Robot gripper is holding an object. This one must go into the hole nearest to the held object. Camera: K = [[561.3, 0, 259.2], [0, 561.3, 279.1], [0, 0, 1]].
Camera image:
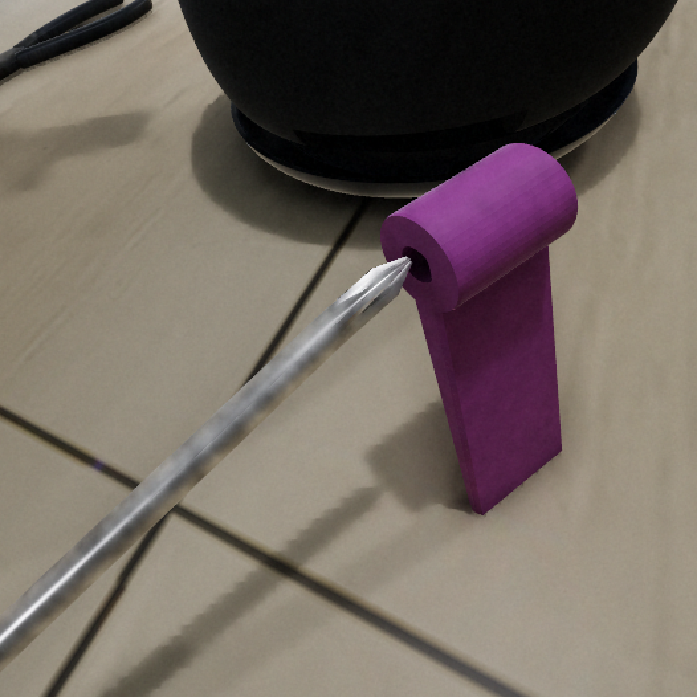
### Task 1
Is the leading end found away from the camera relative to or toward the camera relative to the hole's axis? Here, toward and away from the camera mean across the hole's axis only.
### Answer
Toward
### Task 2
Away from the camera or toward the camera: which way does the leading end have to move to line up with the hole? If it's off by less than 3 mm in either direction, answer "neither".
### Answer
neither
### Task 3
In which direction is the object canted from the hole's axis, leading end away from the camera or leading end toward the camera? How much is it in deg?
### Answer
Toward, 10 degrees
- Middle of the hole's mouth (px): (416, 264)
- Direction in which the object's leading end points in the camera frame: [0.73, -0.67, 0.09]
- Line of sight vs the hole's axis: 62 degrees
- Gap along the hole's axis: 1 mm
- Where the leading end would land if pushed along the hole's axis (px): (414, 256)
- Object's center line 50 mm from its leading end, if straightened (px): (111, 449)
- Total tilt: 14 degrees
